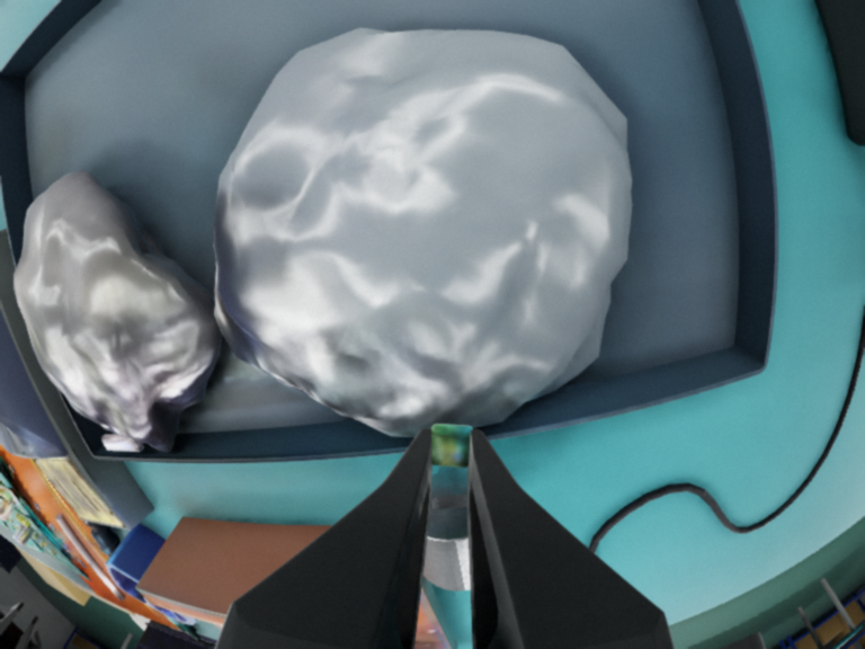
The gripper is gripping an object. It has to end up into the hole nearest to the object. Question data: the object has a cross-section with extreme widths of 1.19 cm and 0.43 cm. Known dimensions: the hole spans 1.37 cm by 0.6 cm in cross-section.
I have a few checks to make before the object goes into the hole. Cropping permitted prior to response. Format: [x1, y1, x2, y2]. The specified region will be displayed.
[400, 440, 560, 600]
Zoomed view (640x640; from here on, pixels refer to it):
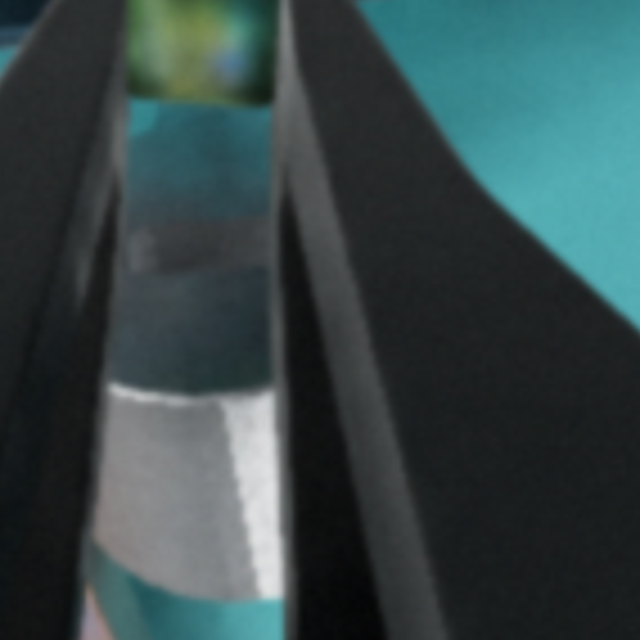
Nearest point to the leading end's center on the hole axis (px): (176, 63)
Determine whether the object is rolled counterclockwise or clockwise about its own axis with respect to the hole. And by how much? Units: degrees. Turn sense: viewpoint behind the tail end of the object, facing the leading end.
1.2° clockwise
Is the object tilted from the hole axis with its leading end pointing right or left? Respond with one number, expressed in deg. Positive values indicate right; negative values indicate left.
-11.0
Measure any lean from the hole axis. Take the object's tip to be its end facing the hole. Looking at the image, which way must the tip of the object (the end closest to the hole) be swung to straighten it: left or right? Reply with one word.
right
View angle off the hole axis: 44.1°
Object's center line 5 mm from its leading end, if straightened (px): (190, 42)
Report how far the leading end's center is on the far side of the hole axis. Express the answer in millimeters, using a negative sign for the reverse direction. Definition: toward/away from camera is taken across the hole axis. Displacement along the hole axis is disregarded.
-4.1
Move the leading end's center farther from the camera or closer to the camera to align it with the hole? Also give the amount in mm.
4.1 mm farther
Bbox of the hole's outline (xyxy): [126, 214, 291, 275]
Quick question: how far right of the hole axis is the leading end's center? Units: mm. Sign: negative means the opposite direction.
1.3
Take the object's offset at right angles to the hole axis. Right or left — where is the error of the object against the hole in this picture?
Right
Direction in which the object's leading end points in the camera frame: [-0.04, 0.94, 0.34]
